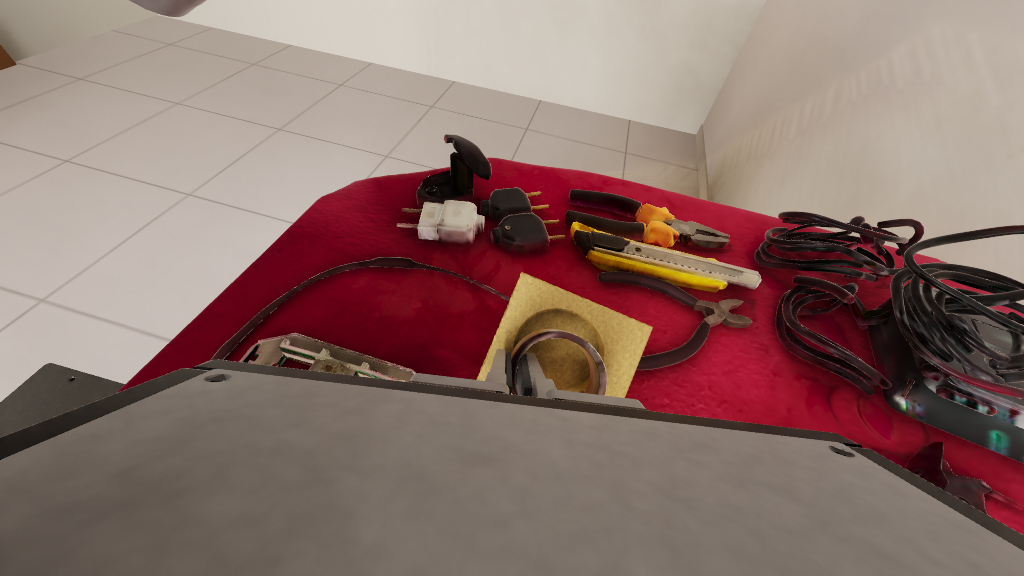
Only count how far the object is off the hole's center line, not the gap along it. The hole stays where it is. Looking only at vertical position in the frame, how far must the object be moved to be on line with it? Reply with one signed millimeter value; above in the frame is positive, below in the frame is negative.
+9.2 mm

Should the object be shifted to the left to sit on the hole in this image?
No

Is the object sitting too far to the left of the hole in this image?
Yes

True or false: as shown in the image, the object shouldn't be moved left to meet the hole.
True
